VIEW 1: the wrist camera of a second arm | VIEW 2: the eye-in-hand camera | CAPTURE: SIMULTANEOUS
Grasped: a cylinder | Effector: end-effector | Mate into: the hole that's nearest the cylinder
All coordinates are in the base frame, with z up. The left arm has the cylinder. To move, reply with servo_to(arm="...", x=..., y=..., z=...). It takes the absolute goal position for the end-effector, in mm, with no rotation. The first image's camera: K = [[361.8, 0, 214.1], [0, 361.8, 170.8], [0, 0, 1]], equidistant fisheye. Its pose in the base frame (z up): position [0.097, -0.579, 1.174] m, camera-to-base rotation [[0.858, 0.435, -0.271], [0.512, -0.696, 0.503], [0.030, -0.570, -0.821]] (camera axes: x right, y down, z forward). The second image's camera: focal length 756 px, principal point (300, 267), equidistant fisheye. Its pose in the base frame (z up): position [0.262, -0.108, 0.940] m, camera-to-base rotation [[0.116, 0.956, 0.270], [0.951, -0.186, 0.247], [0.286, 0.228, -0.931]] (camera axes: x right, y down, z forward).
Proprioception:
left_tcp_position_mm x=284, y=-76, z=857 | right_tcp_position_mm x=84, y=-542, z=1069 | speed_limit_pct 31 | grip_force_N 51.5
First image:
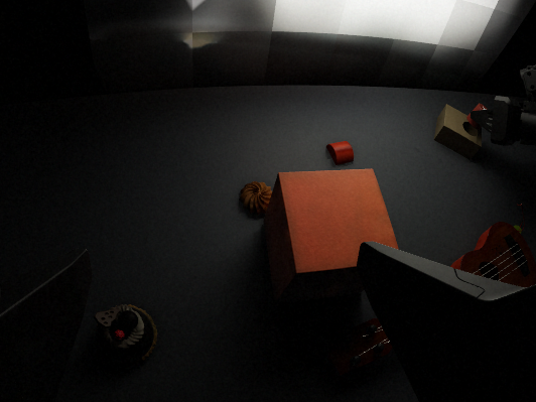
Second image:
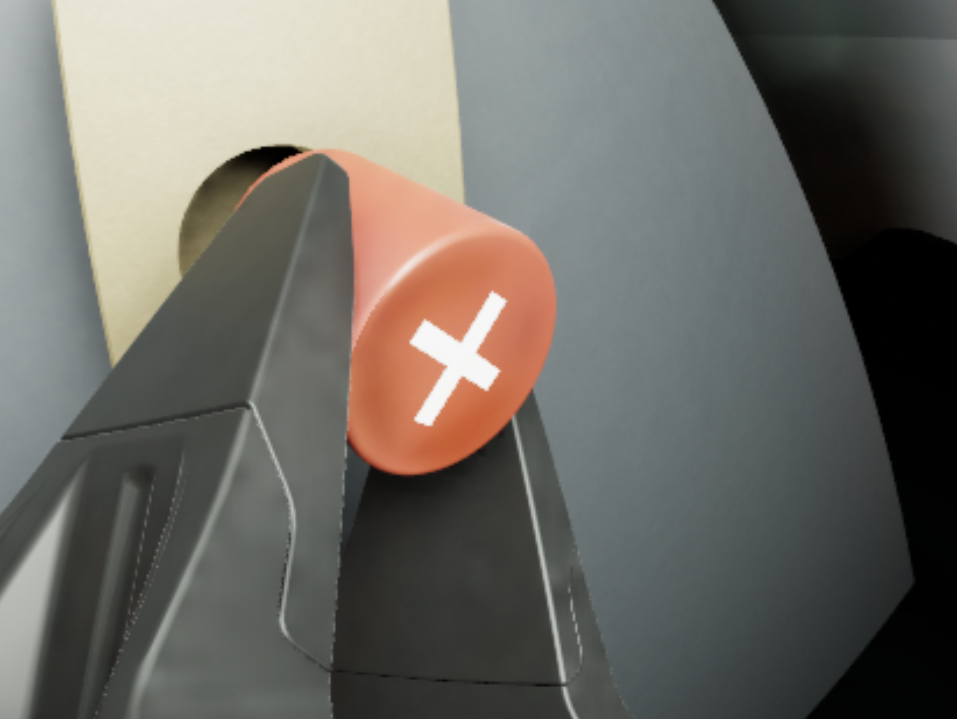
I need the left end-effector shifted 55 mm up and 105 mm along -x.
servo_to(arm="left", x=179, y=-76, z=912)
